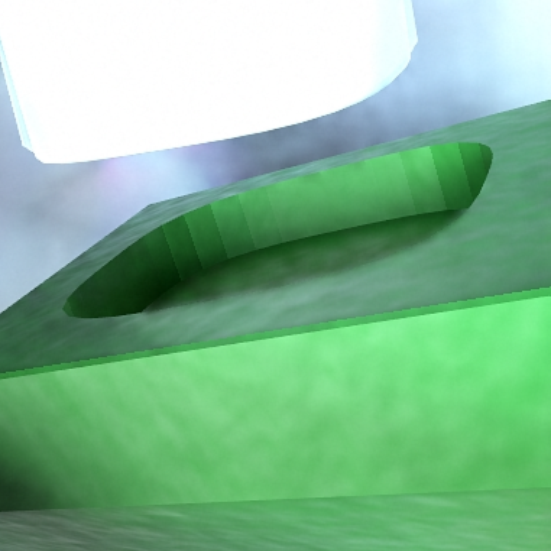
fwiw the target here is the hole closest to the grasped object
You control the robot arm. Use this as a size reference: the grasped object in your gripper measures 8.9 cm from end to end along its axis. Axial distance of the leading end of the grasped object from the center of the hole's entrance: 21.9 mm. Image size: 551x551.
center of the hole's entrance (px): (274, 224)
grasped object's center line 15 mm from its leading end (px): (209, 36)
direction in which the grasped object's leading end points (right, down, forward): [0.25, 0.92, 0.30]
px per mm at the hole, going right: 5.4
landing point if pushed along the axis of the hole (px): (255, 204)

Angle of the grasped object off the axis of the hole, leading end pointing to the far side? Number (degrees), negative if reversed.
3

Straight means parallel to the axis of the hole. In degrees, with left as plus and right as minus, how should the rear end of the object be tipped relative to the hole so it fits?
+6°

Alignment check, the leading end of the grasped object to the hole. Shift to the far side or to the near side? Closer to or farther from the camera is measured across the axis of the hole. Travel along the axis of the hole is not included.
near side

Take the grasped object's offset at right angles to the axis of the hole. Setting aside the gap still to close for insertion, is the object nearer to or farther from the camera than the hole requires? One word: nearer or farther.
farther

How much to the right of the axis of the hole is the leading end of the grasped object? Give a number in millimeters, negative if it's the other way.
-2.3

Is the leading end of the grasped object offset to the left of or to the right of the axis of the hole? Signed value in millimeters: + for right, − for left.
-2.3
